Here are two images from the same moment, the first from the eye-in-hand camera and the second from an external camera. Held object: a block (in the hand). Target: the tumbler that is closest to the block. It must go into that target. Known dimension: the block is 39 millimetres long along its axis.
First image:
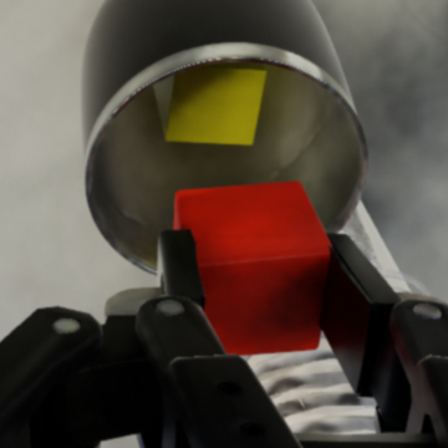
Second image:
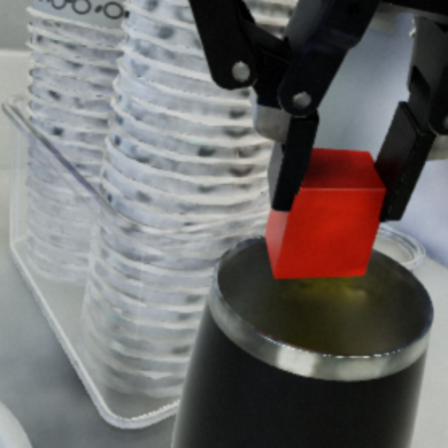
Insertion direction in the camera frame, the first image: [-0.02, -0.58, 0.82]
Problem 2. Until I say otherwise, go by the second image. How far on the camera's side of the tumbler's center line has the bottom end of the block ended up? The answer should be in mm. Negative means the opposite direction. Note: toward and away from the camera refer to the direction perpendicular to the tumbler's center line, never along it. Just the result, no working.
-9.8
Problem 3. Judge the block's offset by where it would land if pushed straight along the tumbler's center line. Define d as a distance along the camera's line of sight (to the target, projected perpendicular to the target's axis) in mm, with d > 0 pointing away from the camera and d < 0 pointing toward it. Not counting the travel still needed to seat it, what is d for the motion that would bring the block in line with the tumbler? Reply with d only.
-9.8
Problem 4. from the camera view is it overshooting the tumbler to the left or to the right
to the left
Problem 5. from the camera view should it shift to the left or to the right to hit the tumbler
to the right
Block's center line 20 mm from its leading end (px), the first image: (243, 271)
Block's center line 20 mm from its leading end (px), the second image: (323, 207)
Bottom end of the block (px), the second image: (312, 255)
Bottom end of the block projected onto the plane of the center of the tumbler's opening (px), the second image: (310, 266)
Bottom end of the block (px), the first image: (233, 226)
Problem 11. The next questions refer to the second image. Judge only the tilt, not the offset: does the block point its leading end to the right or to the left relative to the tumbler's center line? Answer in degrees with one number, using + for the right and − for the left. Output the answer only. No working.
-1
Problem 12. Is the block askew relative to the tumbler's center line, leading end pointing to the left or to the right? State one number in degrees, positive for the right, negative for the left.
-1
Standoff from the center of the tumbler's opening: 4.7 mm
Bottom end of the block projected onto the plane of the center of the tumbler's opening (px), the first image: (231, 216)
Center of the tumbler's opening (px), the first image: (225, 184)
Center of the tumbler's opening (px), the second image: (324, 284)
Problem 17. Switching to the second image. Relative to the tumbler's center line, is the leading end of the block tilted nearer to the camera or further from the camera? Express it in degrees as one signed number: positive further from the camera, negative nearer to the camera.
+3
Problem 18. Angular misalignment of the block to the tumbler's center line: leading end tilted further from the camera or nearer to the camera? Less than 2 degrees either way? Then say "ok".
Further
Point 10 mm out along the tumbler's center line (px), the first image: (230, 206)
